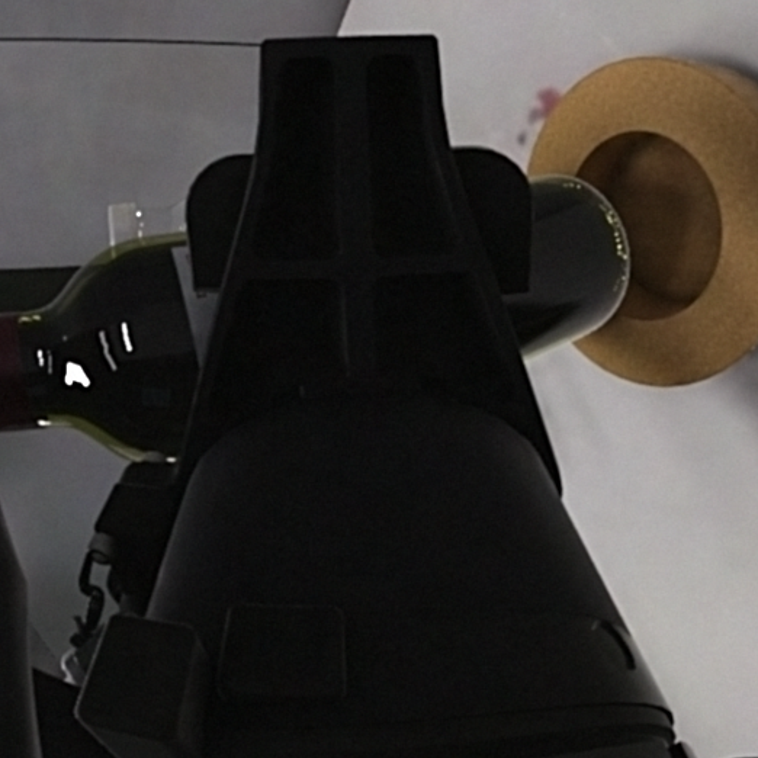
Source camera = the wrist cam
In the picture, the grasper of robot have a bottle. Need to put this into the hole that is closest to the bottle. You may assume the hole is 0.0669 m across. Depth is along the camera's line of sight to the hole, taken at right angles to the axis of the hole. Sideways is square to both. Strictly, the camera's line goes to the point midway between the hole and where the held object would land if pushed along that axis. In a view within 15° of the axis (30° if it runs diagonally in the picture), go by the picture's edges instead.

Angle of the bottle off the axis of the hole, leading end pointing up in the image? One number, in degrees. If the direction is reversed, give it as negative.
2.3
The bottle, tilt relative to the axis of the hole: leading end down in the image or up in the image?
Up
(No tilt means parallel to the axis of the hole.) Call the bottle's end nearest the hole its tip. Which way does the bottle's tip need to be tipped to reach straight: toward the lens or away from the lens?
Away from the lens, by 2.1°.
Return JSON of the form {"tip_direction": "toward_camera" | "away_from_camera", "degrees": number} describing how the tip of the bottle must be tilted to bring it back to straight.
{"tip_direction": "away_from_camera", "degrees": 2.1}
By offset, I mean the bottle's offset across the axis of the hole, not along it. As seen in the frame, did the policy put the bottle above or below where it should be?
Below
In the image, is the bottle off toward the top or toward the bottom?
Bottom
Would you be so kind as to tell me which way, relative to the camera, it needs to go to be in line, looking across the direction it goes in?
Toward the camera
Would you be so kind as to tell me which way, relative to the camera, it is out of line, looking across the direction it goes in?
Away from the camera
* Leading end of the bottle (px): (572, 252)
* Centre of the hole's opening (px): (637, 227)
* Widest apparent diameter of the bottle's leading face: 147 px
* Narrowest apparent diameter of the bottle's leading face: 106 px
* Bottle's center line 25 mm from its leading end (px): (524, 267)
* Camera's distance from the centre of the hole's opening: 19.7 cm
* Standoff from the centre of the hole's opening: 5.2 mm
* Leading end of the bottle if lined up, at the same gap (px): (628, 229)
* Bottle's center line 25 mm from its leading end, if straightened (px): (525, 264)
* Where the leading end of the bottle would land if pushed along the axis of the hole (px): (580, 249)
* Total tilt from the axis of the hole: 3.1°
